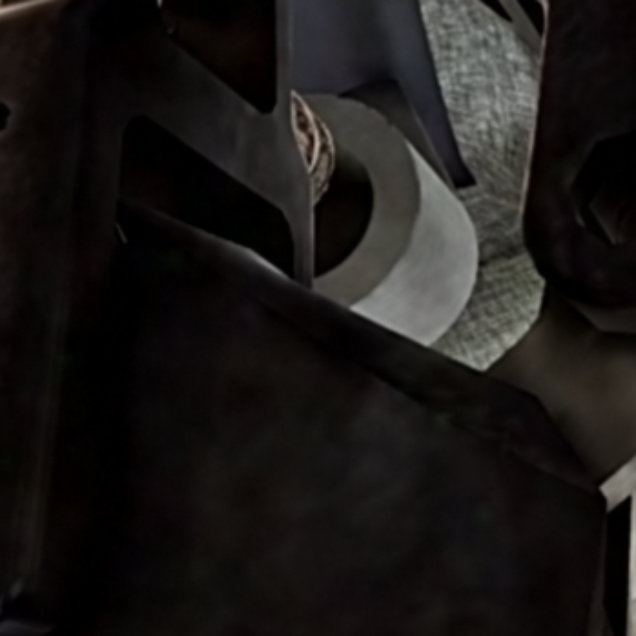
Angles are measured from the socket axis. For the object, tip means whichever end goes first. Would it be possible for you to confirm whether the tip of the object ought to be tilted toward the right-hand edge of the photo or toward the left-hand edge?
It ought to be tilted toward the left-hand edge.

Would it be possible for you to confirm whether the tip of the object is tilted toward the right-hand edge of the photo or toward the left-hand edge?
It is tilted toward the right-hand edge.

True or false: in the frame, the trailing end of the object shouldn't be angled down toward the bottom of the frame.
False

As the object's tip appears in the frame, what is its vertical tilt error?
Tip tilted down

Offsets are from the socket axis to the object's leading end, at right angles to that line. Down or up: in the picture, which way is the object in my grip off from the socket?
up

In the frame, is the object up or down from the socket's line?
It's up from the line in the frame.

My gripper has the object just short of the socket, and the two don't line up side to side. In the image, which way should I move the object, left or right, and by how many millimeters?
Left, 2 mm

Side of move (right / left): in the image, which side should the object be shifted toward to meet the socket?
Left

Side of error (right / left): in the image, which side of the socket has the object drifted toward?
Right
